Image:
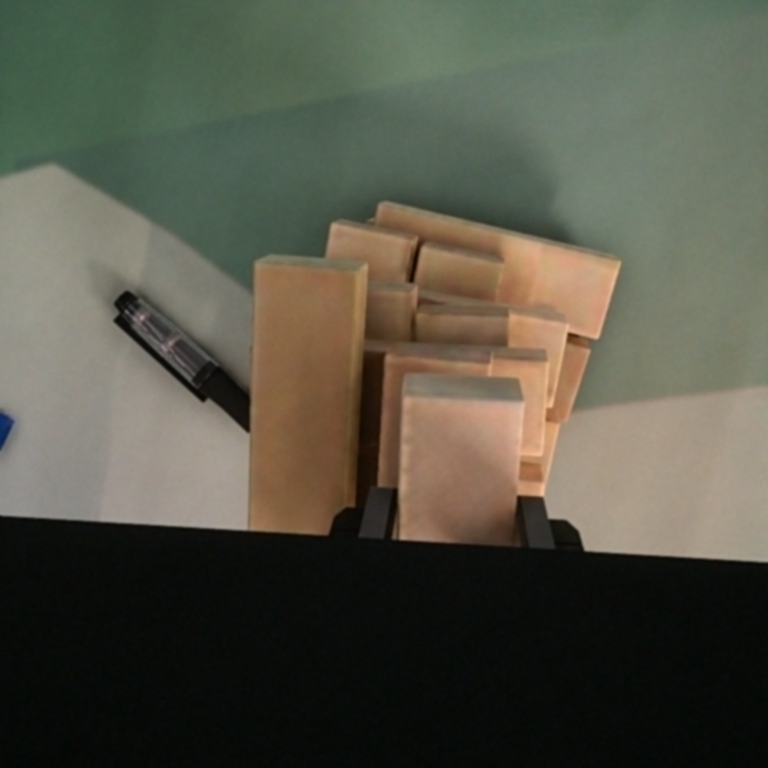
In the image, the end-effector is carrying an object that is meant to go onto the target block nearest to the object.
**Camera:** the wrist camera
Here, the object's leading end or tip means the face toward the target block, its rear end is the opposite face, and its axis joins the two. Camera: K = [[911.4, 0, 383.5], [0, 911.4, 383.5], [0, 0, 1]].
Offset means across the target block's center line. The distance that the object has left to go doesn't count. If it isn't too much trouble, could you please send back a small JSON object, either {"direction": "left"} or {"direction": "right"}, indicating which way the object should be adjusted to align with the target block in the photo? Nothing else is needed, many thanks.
{"direction": "left"}
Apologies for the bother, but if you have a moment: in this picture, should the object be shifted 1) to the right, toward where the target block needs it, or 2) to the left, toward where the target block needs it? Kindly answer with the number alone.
2
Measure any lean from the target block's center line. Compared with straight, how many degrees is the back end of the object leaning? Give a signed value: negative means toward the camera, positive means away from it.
+5°
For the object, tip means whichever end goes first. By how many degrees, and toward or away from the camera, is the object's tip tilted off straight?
5 degrees, toward the camera.
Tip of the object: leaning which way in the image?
Left
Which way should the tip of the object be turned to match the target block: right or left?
Right
